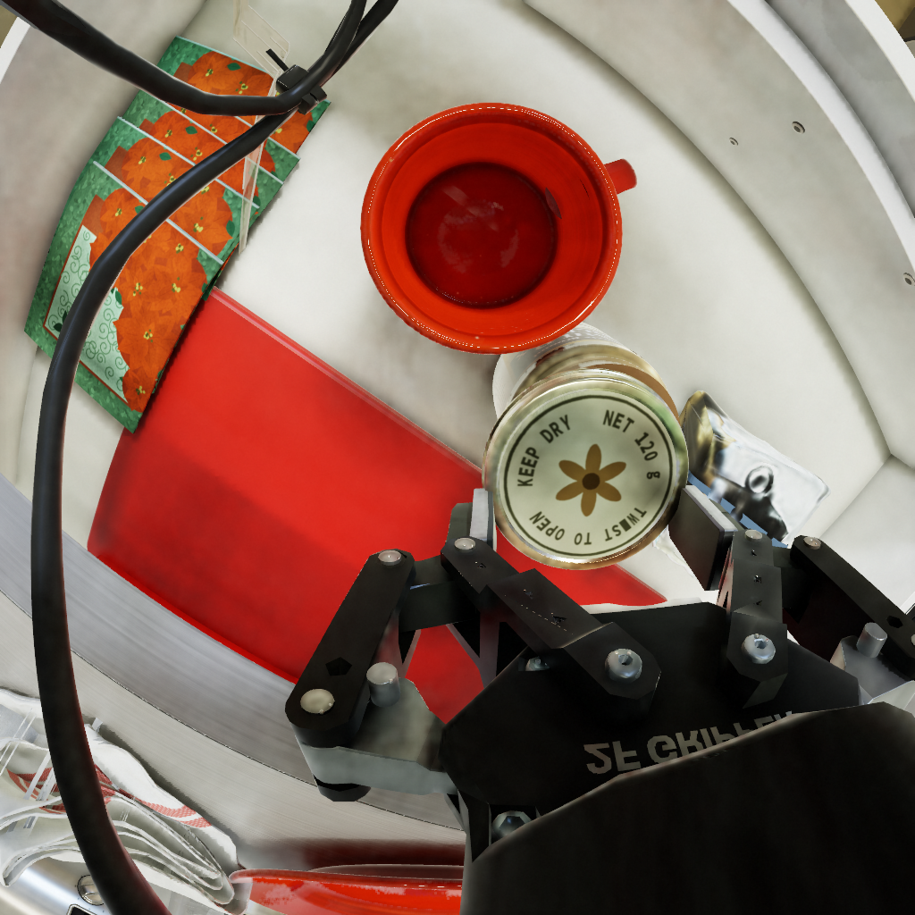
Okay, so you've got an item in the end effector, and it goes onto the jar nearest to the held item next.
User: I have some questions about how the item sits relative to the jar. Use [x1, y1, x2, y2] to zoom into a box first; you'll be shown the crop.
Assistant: [360, 260, 780, 680]
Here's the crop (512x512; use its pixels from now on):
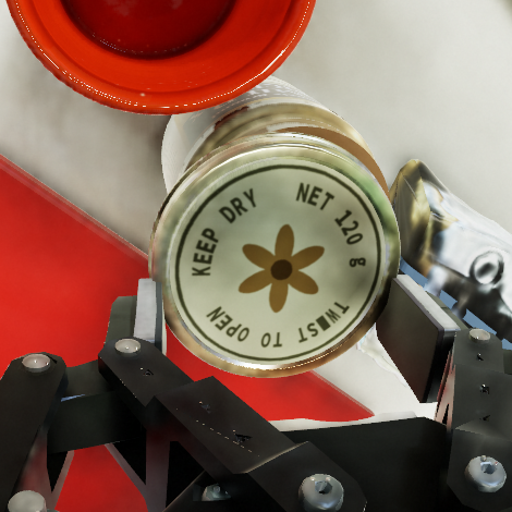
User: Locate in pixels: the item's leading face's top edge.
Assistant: [287, 131]
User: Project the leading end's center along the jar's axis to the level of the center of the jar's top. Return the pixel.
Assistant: [262, 234]
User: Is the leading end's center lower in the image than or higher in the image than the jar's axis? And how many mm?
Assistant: 1.8 mm lower
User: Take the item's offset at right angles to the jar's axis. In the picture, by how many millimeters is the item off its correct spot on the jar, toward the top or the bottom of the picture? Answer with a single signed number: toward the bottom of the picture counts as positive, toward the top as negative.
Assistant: +1.8 mm
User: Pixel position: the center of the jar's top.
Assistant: [296, 229]
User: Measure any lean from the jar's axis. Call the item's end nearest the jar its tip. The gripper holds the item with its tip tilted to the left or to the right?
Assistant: The tip is tilted to the right.
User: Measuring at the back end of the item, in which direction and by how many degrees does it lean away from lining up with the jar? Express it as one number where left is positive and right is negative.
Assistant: +3°
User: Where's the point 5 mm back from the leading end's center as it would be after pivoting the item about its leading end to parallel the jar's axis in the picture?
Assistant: [280, 266]
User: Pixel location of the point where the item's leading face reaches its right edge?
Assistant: [392, 260]
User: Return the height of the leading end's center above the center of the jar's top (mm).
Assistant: 16.6
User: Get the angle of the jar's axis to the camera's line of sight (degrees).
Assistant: 30
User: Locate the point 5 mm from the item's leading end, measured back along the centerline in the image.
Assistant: [279, 265]
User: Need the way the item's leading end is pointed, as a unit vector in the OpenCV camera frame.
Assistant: [0.06, -0.35, 0.94]
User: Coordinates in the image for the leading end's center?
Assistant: [275, 258]
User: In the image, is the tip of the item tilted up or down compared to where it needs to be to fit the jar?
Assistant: down
